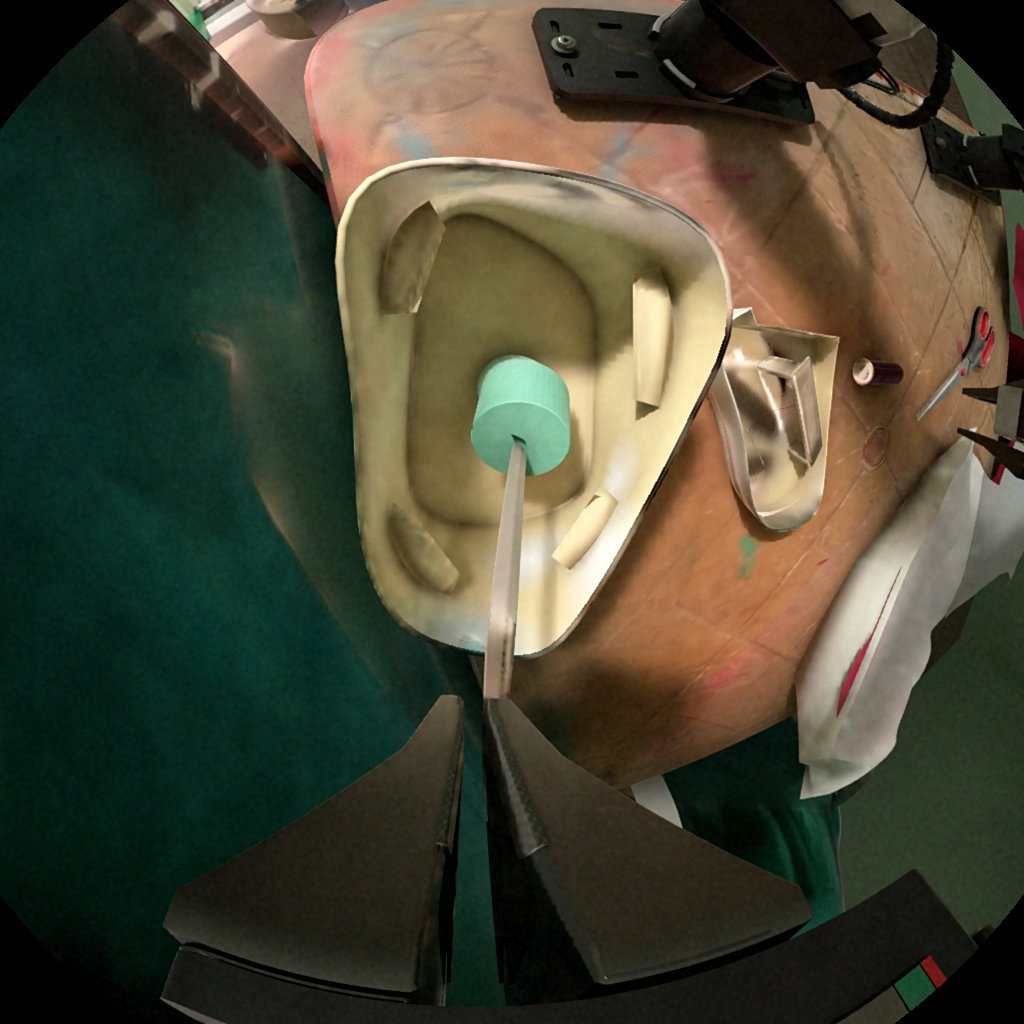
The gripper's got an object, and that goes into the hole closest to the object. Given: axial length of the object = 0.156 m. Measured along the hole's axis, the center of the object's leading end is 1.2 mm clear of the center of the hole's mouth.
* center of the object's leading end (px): [520, 446]
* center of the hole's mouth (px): [520, 441]
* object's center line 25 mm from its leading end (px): [517, 477]
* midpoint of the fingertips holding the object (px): [474, 718]
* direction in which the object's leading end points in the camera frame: [0.06, -0.62, 0.78]
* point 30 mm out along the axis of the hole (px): [515, 489]
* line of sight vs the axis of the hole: 41.0°
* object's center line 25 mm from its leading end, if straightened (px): [515, 486]
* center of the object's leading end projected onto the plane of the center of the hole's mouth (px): [520, 445]

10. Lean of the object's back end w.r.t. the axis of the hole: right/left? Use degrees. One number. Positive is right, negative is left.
0.6

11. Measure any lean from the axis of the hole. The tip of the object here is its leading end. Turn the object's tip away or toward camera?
toward

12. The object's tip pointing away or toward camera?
away

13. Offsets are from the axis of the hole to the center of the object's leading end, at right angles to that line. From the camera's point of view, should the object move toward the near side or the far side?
Toward the near side.

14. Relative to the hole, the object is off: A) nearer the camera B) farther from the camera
B
